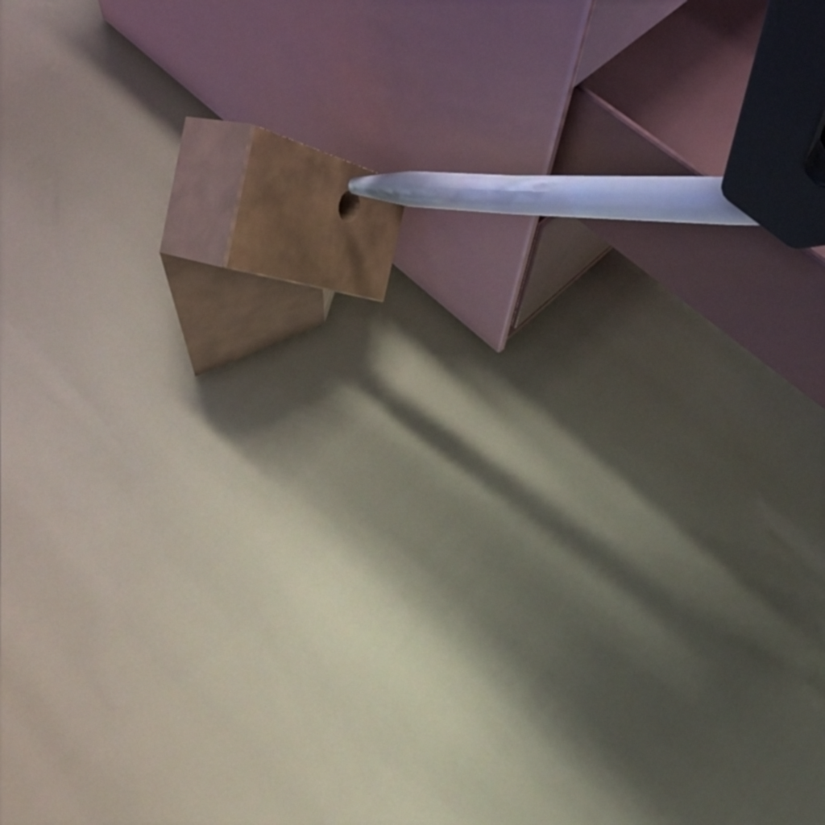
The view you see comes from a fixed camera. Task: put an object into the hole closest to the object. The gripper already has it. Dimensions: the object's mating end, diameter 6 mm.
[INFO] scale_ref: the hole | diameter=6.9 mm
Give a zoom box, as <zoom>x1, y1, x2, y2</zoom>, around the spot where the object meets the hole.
<zoom>260, 70, 470, 280</zoom>
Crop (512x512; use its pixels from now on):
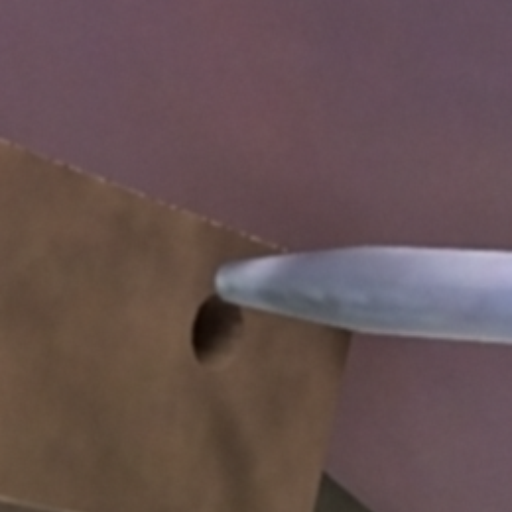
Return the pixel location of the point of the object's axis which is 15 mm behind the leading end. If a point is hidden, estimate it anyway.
(364, 286)
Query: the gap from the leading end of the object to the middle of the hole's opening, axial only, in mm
6.6
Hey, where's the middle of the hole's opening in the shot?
(217, 332)
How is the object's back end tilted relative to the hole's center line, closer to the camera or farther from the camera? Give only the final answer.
Closer
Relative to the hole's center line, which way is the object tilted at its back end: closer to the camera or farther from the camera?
Closer
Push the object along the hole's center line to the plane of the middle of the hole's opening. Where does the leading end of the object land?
(170, 273)
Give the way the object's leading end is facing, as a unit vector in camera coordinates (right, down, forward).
[-0.75, -0.17, 0.64]
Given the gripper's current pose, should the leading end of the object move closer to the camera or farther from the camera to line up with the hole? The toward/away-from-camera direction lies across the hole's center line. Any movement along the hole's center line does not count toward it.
Farther
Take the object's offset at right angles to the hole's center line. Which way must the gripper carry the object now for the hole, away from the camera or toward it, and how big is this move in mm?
Away from the camera, 6.9 mm.
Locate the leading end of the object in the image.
(229, 282)
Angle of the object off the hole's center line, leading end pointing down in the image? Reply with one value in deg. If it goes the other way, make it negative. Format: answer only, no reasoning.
4.5
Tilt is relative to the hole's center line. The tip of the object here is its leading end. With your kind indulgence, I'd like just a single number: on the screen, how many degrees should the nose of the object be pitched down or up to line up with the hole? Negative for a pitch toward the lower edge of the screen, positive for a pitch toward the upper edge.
+4.5°
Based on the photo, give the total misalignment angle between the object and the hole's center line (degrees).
5.7
